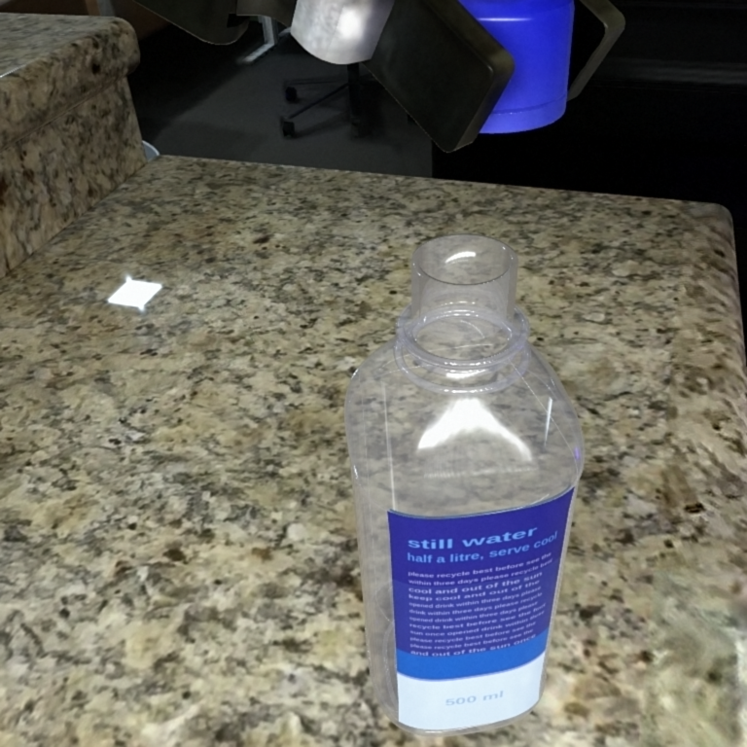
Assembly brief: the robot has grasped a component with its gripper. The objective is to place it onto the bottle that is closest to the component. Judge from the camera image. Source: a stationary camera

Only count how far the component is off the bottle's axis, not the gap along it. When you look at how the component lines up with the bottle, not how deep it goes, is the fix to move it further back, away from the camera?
No
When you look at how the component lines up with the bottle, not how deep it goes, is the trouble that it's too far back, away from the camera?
Yes
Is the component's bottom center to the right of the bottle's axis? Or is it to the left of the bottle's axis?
Right
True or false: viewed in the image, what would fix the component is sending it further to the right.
False
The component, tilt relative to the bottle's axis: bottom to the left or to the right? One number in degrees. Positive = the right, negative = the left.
0
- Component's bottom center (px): (491, 108)
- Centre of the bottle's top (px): (464, 259)
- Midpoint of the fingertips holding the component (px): (540, 88)
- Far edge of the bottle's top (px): (465, 233)
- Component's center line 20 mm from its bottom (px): (496, 7)
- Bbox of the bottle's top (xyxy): [410, 233, 518, 288]
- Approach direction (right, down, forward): [0.05, 0.78, 0.63]
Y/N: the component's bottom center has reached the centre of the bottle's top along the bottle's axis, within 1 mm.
No
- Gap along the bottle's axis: 33.5 mm
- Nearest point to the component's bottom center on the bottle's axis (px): (468, 119)
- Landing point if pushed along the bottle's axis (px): (485, 246)
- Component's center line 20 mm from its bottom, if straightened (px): (496, 8)
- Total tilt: 2 degrees
